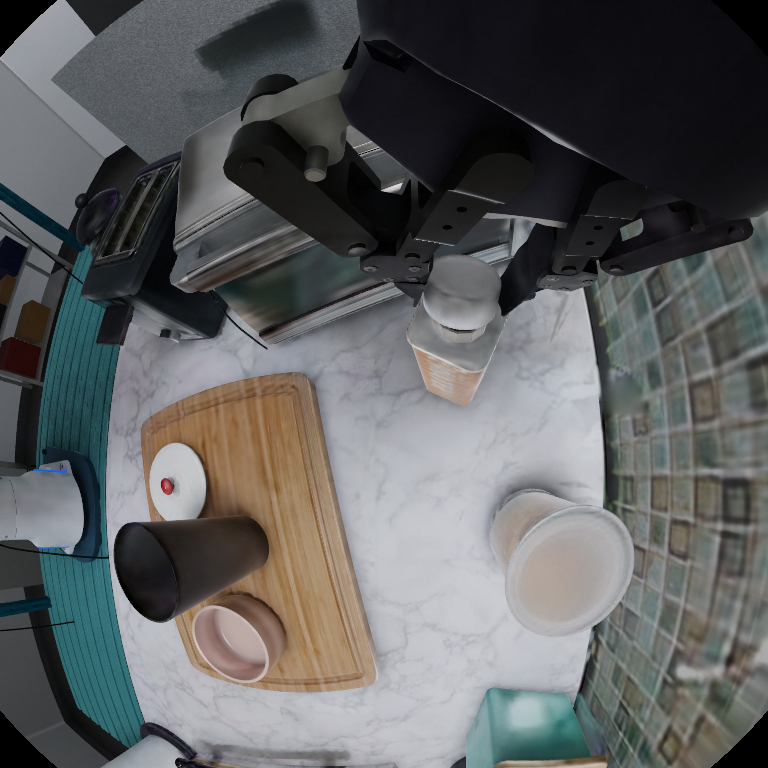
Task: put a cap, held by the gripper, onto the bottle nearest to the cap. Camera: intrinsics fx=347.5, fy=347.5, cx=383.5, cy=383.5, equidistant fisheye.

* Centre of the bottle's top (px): [461, 306]
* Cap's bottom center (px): [459, 304]
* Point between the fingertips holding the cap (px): [459, 294]
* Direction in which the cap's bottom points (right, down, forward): [0.03, 0.56, 0.83]
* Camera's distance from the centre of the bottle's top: 21.9 cm
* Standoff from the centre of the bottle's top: 17 mm
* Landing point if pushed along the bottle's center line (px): [459, 316]
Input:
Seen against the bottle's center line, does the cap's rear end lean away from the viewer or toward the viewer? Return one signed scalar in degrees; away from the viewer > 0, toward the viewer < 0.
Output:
22.7
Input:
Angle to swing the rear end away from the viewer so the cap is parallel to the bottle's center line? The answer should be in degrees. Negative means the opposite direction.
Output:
-22.7
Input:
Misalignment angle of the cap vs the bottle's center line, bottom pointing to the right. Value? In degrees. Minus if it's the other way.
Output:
-5.3
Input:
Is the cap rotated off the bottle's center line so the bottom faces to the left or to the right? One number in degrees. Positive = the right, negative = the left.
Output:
-5.3
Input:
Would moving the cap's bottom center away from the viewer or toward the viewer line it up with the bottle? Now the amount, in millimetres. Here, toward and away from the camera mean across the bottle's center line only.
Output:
Away, 7 mm
